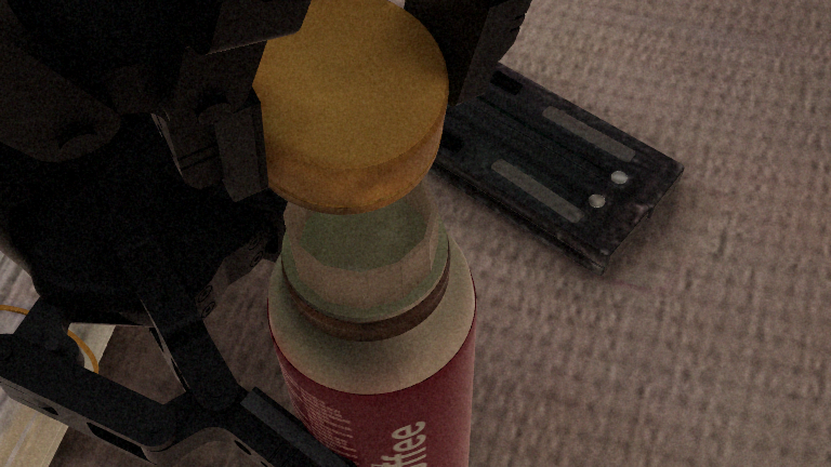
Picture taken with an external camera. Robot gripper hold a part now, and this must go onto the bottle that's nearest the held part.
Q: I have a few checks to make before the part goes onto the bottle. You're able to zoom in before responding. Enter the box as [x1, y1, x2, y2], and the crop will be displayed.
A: [90, 0, 480, 390]
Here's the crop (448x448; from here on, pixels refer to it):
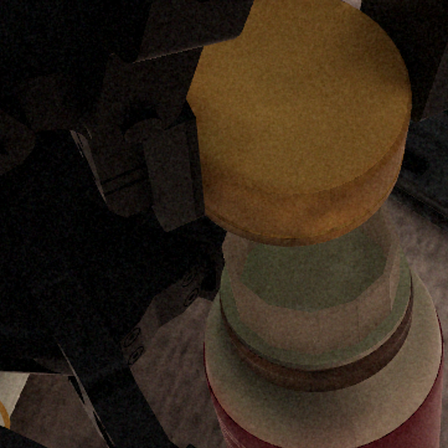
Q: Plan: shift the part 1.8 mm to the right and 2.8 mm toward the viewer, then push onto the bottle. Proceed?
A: Not yet. Swing the part's upper end 5 degrees to the left and 12 degrees away from the viewer, pivoting on its lower end. Then make that move, and guide it straight on.
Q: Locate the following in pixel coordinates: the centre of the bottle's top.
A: [311, 243]
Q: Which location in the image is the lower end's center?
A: [288, 141]
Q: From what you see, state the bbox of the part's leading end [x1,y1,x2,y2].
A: [171, 43, 402, 246]
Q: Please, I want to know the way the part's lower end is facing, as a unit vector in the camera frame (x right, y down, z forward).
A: [-0.09, 0.38, 0.92]
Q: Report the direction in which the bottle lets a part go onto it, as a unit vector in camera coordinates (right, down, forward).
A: [0.02, 0.55, 0.83]
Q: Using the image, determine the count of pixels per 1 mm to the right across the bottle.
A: 5.2
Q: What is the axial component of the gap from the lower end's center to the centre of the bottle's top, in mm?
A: 27.2
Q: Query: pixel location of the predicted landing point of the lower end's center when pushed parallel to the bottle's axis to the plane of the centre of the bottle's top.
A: [300, 232]
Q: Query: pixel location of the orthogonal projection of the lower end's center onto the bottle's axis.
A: [300, 152]
